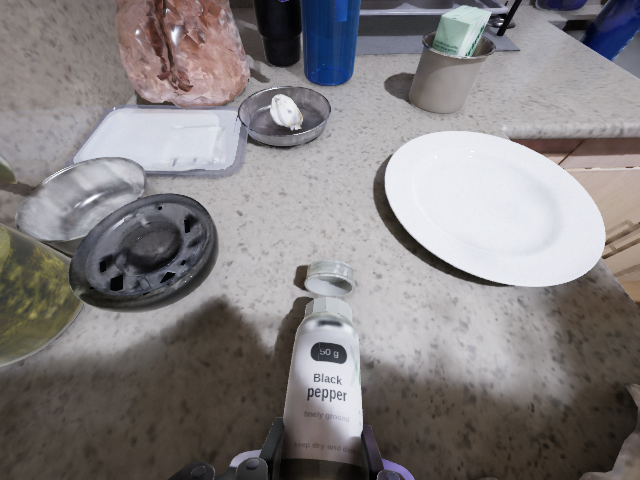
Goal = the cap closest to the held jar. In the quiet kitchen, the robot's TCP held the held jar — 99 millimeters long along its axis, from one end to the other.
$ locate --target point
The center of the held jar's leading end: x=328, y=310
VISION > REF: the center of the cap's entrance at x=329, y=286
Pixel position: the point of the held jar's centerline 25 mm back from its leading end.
x=326, y=341

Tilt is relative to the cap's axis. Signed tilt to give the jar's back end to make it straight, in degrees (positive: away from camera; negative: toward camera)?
+13.3°

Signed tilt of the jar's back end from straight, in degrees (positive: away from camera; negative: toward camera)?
-13.3°

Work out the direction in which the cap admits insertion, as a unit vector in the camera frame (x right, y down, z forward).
[0.08, -0.81, 0.58]

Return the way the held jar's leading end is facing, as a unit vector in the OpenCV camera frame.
[0.07, -0.65, 0.76]

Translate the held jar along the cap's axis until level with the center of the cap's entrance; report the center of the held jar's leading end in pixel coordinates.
x=329, y=286
